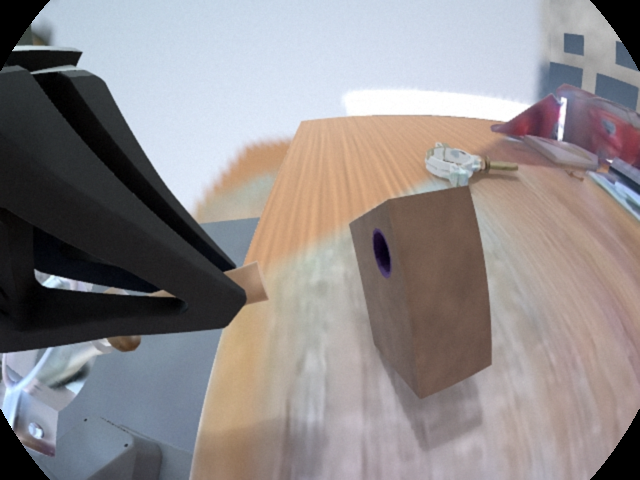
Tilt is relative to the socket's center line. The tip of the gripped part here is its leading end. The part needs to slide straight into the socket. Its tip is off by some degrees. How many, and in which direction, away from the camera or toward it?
4 degrees, away from the camera.
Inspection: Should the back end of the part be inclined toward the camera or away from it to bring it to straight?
The back end should be inclined 4° away from the camera.
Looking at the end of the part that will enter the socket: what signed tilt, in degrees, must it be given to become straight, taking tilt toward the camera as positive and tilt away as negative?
4°
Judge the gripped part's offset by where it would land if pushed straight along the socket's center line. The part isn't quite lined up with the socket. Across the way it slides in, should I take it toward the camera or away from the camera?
away
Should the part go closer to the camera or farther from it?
Farther
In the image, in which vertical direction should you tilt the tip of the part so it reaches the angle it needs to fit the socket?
Down
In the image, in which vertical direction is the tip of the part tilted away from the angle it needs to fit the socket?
Up
